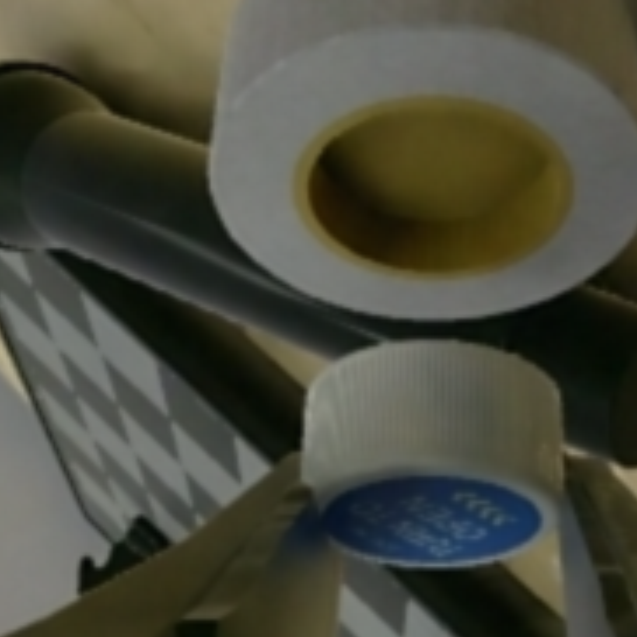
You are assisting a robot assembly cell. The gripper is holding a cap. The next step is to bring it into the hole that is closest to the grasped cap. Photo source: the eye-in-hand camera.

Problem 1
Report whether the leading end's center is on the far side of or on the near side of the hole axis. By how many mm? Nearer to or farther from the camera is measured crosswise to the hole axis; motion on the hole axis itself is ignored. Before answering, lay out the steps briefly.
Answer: Leading end at [434, 404], hole at [434, 197]
Gap along the axis ≈ 24.7 mm
Pushed straight in, it lands at [434, 242]
Its miss has a component of 45.0 px to the far side
Scale that way ≈ 4.98 px/mm
Offset = 45.0 / 4.98 = 9.0 mm
Answer: 9.0 mm to the far side
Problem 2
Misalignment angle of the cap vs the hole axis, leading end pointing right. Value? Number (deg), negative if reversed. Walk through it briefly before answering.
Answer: Leading end at [434, 404]
10 mm back along its center line: [433, 480]
If it were straight, that would be at [434, 479]
The difference has a component of 1.6 px left
At about 8.7 px/mm, that's 1.6 / 8.7 = 0.2 mm
Its back end leans asin(0.2 / 10) = 1° that way, so its leading end points right
Answer: +1
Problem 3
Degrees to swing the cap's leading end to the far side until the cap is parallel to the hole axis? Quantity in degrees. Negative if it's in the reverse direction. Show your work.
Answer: If it were straight, the cap would be seen about 60° from end-on
It's seen about 61° from end-on
Its back end leans 61 - 60 = 1° to the far side, so its leading end points to the near side
Answer: +1
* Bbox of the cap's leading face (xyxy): [307, 337, 560, 459]
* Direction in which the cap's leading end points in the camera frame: [-0.01, -0.85, 0.53]
